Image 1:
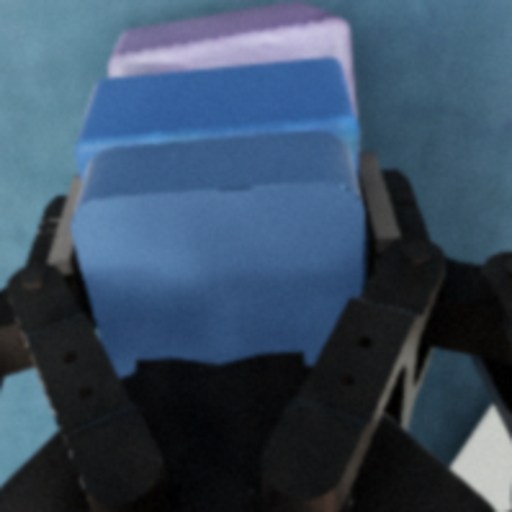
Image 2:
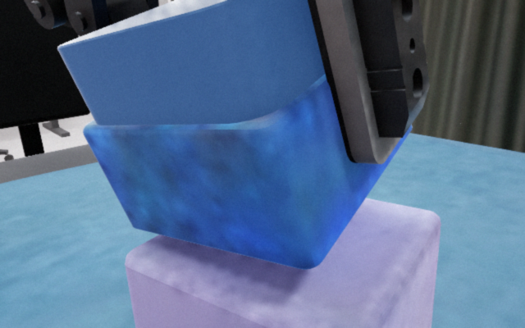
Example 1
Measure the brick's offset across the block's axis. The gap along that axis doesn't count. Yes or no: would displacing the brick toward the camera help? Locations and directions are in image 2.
Yes

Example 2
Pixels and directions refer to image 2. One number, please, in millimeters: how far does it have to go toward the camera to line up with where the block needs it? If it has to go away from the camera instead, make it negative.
+4.3 mm

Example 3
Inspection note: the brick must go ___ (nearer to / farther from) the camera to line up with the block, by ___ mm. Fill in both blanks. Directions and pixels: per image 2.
Nearer to, 4.3 mm

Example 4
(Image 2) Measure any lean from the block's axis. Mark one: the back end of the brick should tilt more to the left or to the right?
right

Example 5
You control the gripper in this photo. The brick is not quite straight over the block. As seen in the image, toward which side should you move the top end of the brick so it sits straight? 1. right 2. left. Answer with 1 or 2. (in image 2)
1

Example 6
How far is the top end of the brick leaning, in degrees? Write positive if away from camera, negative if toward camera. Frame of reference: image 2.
-9.1°

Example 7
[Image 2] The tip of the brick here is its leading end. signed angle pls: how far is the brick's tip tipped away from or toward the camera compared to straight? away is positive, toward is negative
+9.1°

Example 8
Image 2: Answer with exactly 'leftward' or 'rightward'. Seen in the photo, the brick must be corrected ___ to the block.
rightward

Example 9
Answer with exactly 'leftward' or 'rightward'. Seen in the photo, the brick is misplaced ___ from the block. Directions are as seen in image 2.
leftward

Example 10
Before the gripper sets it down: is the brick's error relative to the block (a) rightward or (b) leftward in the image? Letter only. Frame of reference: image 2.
b

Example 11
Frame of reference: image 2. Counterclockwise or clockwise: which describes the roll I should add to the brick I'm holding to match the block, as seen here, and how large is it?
Counterclockwise, 2.1°.

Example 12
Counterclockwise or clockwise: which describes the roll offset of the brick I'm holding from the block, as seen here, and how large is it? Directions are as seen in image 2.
Clockwise, 2.1°.

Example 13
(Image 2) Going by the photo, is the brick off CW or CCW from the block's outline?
It's off 2.1° CW.
